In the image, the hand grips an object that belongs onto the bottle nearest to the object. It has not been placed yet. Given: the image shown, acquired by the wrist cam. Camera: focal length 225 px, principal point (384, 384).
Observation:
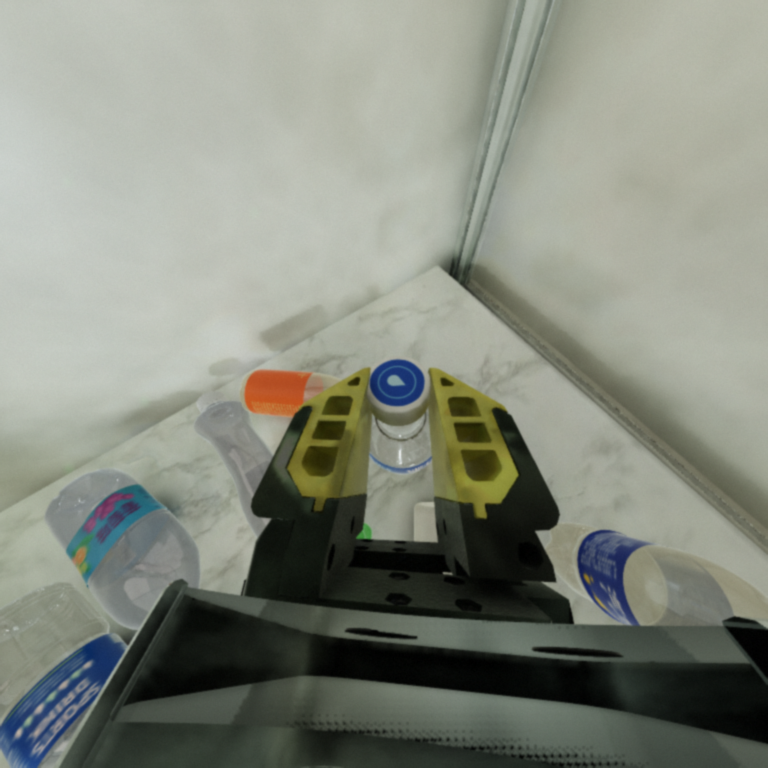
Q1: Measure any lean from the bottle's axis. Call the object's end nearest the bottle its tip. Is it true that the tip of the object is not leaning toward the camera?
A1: No
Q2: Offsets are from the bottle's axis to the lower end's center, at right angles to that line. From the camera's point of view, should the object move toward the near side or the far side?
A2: Toward the near side.
